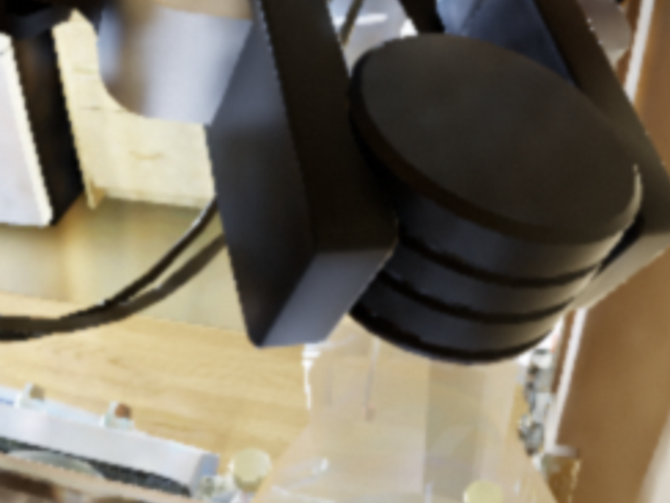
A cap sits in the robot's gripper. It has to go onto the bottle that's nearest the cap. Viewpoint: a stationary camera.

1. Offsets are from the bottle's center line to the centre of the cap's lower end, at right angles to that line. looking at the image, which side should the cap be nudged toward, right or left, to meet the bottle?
left
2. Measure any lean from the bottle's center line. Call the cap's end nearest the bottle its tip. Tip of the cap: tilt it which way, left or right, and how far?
18° to the right
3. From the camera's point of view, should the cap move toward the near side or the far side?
Toward the near side.
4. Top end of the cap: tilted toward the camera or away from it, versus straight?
Toward
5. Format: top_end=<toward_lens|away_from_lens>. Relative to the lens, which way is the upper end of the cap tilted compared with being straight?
top_end=toward_lens
